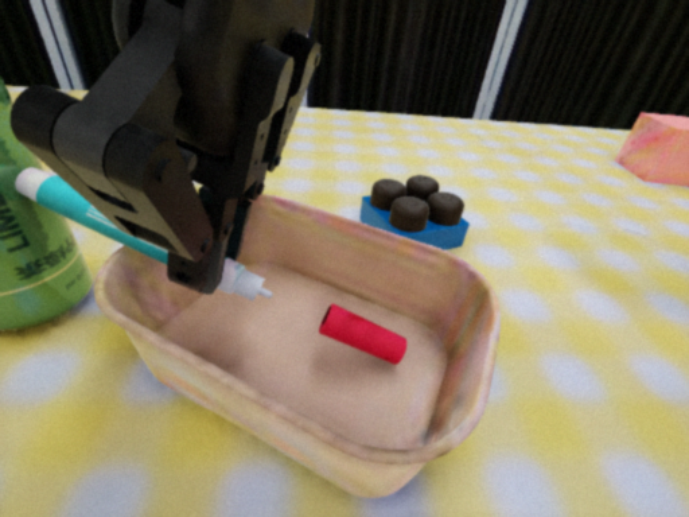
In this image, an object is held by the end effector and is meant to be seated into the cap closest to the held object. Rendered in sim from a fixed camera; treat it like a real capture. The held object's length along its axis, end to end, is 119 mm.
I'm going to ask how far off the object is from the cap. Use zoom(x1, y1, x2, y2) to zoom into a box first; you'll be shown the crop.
zoom(210, 230, 360, 380)
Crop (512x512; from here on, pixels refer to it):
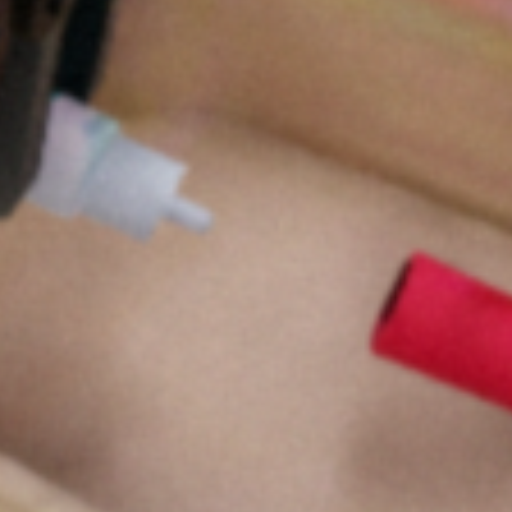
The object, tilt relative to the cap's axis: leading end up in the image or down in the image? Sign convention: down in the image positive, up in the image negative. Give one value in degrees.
1
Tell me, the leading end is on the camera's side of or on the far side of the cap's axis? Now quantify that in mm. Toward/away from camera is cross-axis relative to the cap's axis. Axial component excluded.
Unclear from this view: somewhere between 6 mm to the camera's side and 15 mm to the far side. I'd look again from closer, or from another side.
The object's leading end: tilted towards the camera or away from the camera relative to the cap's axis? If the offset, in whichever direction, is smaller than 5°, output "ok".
ok
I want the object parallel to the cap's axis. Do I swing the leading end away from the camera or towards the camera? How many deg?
towards, 2°
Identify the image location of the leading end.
(212, 226)
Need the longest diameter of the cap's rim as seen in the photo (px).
95 px
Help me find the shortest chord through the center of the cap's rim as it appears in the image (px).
12 px
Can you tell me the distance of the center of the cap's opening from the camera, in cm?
17.9 cm
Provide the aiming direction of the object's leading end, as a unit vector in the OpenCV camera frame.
[0.88, 0.45, 0.14]
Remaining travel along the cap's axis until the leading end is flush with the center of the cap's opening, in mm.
28 mm
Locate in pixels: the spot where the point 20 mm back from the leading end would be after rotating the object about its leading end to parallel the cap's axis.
(83, 167)
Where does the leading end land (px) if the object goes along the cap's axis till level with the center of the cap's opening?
(388, 307)
